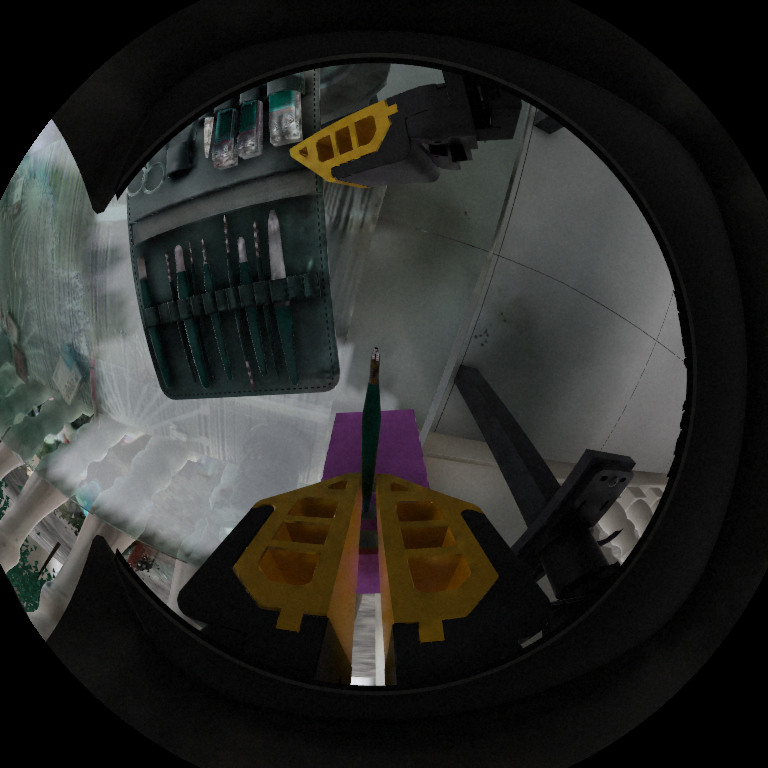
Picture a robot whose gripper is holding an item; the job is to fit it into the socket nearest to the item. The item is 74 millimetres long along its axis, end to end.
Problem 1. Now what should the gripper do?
Swing the item's rear end 5 degrees left and 14 degrees to the far side, pivoting on its leading end. Shift the item 1.8 mm to the far side. Then push it straight in.
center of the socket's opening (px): (367, 511)
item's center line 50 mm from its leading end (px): (371, 426)
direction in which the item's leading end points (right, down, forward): [-0.08, 0.78, 0.63]
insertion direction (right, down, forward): [0.05, 0.90, 0.43]
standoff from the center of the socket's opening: 2.2 mm
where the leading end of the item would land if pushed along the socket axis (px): (366, 514)
